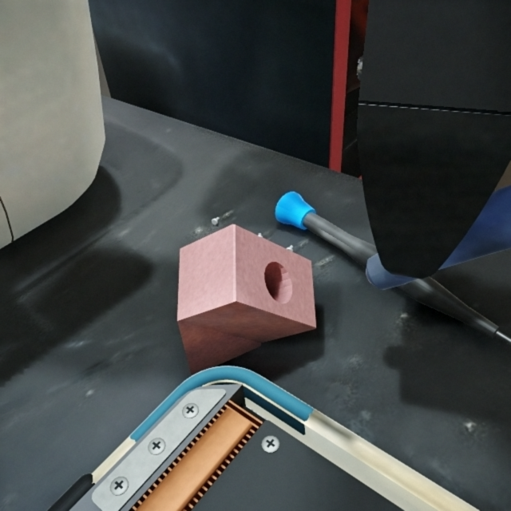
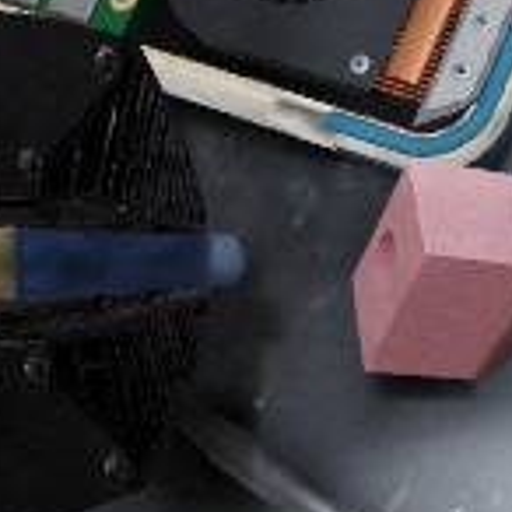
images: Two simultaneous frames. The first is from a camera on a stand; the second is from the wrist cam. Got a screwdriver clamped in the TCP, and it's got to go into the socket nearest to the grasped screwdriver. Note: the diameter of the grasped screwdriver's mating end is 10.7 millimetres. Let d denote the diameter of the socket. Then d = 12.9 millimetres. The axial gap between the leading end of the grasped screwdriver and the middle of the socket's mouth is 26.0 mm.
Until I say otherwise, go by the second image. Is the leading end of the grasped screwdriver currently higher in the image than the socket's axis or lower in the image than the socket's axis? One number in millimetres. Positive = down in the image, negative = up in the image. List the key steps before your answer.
Leading end at (243, 260), socket at (384, 264)
Gap along the axis ≈ 26.0 mm
Pushed straight in, it lands at (370, 274)
Its miss has a component of 11.8 px down in the image
Scale that way ≈ 5.08 px/mm
Offset = 11.8 / 5.08 = 2.3 mm
Answer: 2.3
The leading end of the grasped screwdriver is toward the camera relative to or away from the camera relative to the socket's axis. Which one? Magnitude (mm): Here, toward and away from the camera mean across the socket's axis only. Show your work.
The second image: leading end at (243, 260), socket at (384, 264)
The first image: leading end at (369, 276), socket at (278, 282)
Let g be the gap along the axis, d the offset away from the second image's camera, and s the offset downward in the second image
s ≈ 2.3 mm
In the second image it looks 27.3 mm out along the axis: 0.95 g + 0.31 d = 27.3
In the first image it looks 6.7 mm across the axis (down is positive): 0.92 d - 0.38 s = 6.7
Solving: g = 26.1 mm, d = 8.2 mm
Answer: Away, 8.2 mm
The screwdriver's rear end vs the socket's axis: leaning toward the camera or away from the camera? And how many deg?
Toward, 3°
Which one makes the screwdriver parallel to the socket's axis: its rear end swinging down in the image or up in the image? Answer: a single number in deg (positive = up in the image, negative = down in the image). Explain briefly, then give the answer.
Leading end at (243, 260)
30 mm back along its center line: (89, 261)
If it were straight, that would be at (90, 243)
The difference has a component of 17.9 px down in the image
At about 5.39 px/mm, that's 17.9 / 5.39 = 3.3 mm
Its rear end leans asin(3.3 / 30) = 6° that way, so its leading end points up in the image
Answer: 6
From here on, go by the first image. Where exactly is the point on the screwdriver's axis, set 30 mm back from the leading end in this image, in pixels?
(476, 231)
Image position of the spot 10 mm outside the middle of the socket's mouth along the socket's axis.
(305, 273)
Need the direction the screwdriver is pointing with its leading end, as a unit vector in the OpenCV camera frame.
[-0.75, 0.39, 0.53]
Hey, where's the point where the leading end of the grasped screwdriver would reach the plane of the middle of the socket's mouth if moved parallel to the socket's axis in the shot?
(295, 299)
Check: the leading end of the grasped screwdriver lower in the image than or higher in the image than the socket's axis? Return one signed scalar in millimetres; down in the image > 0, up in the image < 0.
6.5
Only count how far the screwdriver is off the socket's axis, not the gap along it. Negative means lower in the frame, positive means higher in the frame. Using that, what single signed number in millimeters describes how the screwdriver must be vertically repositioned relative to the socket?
+6.5 mm
